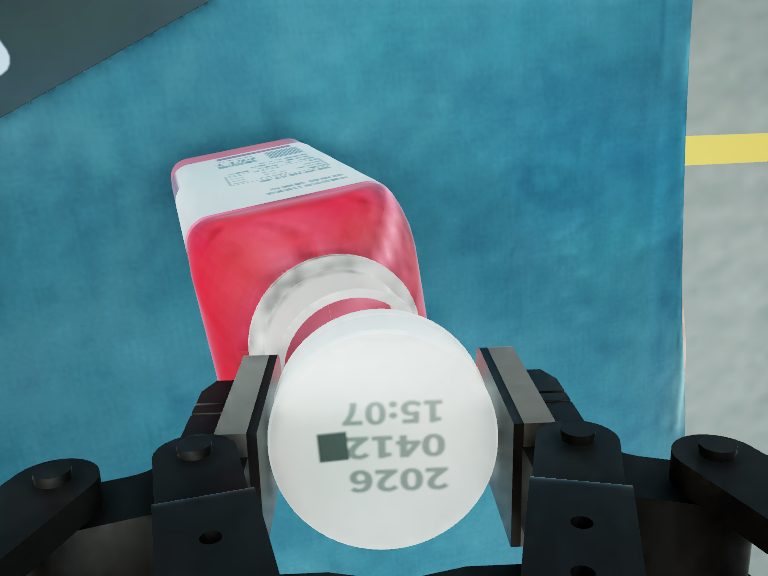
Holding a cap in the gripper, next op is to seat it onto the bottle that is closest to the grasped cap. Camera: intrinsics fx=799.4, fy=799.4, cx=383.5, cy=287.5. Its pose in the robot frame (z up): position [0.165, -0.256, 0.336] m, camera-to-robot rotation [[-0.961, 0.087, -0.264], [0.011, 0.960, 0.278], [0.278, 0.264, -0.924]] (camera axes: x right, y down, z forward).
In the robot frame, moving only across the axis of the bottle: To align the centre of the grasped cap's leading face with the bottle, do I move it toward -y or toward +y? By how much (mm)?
2 mm -y
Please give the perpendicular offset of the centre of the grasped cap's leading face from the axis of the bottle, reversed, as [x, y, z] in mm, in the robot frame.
[0.3, -2.3, 0.0]
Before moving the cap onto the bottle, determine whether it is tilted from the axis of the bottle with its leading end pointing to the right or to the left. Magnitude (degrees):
14 degrees right
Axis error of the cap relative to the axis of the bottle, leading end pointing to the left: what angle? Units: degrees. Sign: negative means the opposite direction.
-14
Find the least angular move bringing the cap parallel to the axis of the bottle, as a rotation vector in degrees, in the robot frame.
[-6, -14, 0]
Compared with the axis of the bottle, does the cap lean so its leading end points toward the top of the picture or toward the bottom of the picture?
Down
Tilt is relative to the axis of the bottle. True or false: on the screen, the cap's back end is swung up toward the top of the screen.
True
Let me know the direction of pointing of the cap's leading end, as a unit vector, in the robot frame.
[-0.24, 0.11, -0.96]
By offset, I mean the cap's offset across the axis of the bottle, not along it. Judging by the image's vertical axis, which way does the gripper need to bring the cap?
Up
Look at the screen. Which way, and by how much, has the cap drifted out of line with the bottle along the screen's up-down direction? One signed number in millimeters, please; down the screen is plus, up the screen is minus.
+2 mm
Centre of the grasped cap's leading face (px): [380, 412]
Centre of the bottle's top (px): [354, 365]
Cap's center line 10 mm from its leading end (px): [382, 430]
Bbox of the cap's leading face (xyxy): [274, 308, 486, 511]
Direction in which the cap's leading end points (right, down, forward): [-0.03, -0.17, 0.98]
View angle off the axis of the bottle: 25 degrees
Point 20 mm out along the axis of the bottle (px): [380, 403]
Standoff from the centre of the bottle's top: 19 mm
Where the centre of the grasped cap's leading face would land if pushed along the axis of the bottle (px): [356, 375]
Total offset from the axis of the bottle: 2 mm
